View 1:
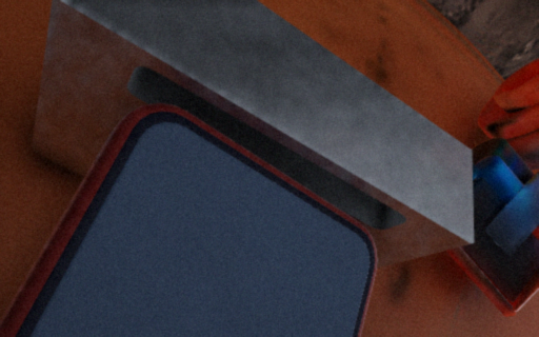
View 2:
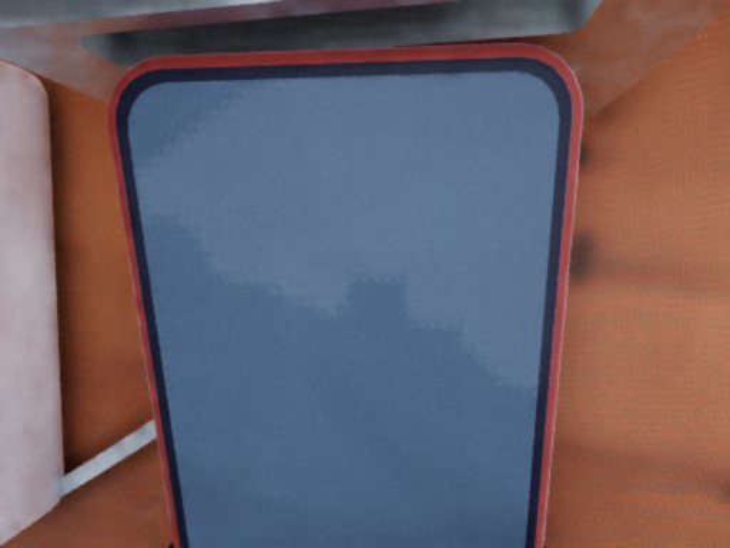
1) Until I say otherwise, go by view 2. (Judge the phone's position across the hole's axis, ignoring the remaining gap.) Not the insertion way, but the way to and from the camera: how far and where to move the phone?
4.5 mm closer to the camera

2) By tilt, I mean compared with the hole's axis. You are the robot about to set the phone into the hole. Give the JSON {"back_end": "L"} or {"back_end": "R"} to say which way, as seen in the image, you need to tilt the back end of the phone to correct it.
{"back_end": "L"}

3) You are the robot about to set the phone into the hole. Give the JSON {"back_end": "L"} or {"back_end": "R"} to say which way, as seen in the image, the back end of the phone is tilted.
{"back_end": "R"}

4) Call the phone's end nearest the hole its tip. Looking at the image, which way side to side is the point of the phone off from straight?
Left

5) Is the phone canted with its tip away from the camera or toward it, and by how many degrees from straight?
Tip toward the camera, 10°

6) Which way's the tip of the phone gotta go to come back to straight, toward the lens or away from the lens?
Away

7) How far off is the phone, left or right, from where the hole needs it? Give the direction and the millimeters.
2.9 mm right

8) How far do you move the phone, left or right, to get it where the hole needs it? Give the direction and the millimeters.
2.9 mm left
